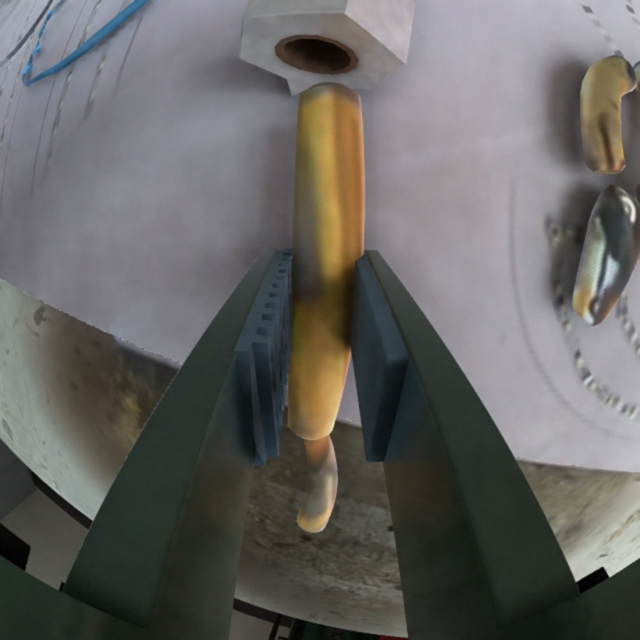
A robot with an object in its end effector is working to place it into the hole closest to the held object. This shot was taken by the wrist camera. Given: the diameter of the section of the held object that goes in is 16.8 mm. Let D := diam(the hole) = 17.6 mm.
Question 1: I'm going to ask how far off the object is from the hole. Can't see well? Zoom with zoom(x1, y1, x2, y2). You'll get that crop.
zoom(120, 0, 470, 350)
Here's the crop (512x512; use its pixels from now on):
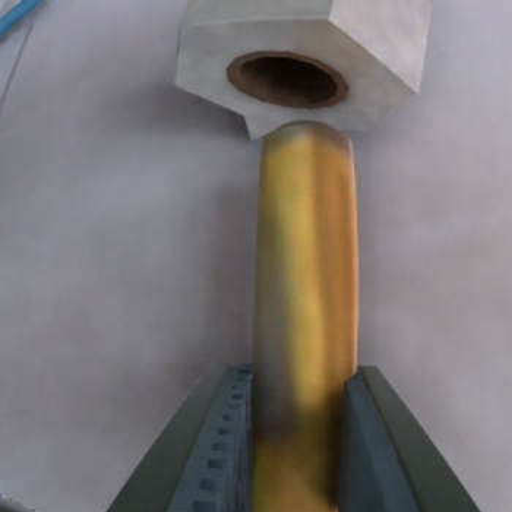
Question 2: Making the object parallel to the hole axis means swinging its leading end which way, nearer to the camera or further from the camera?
Nearer
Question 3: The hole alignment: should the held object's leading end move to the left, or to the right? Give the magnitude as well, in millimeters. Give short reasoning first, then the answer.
Leading end at (308, 131), hole at (286, 82)
Gap along the axis ≈ 7.3 mm
Pushed straight in, it lands at (316, 98)
Its miss has a component of 32.2 px to the right
Scale that way ≈ 5.72 px/mm
Offset = 32.2 / 5.72 = 5.6 mm
So: 5.6 mm left
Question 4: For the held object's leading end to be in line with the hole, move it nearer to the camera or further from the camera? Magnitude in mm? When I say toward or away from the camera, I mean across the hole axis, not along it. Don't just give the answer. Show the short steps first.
Leading end at (308, 131), hole at (286, 82)
Gap along the axis ≈ 7.3 mm
Pushed straight in, it lands at (316, 98)
Its miss has a component of 10.5 px further from the camera
Scale that way ≈ 2.46 px/mm
Offset = 10.5 / 2.46 = 4.3 mm
So: 4.3 mm nearer
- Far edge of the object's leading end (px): (304, 145)
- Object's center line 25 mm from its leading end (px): (301, 261)
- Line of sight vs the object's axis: 65 deg
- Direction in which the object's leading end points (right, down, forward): [0.05, -0.96, -0.28]
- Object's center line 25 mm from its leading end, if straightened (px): (282, 260)
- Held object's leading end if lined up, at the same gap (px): (278, 116)
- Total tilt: 8 deg
